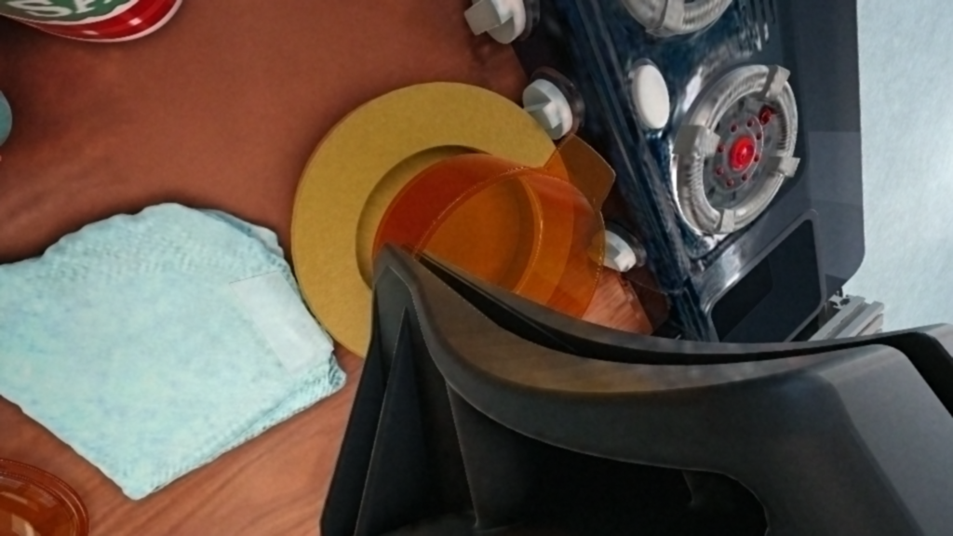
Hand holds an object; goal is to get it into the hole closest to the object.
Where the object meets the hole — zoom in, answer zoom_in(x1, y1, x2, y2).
zoom_in(270, 10, 630, 370)
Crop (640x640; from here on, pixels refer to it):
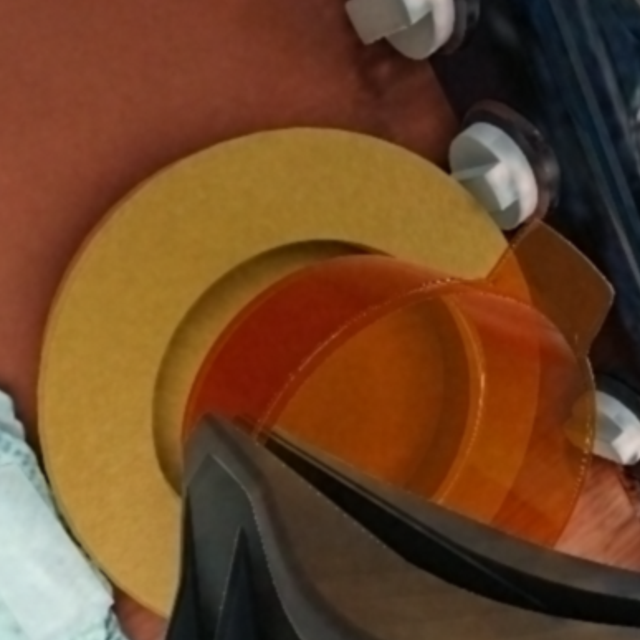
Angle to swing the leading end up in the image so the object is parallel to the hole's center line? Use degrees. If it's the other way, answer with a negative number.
-7
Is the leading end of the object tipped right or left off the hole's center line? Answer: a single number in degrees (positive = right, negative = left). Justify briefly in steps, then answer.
Leading end at (348, 428)
30 mm back along its center line: (416, 482)
If it were straight, that would be at (403, 469)
The difference has a component of 14.9 px right
At about 4.36 px/mm, that's 14.9 / 4.36 = 3.4 mm
Its tail end leans asin(3.4 / 30) = 7° that way, so its leading end points left
Answer: -7
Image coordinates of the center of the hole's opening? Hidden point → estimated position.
(325, 414)
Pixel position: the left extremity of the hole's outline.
(152, 435)
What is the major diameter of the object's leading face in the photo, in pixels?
344 px
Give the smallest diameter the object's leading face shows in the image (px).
276 px
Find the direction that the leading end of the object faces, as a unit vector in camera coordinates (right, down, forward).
[-0.50, -0.41, 0.77]
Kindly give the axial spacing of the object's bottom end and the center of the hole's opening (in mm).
15.2 mm
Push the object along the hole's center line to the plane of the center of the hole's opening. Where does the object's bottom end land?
(327, 412)
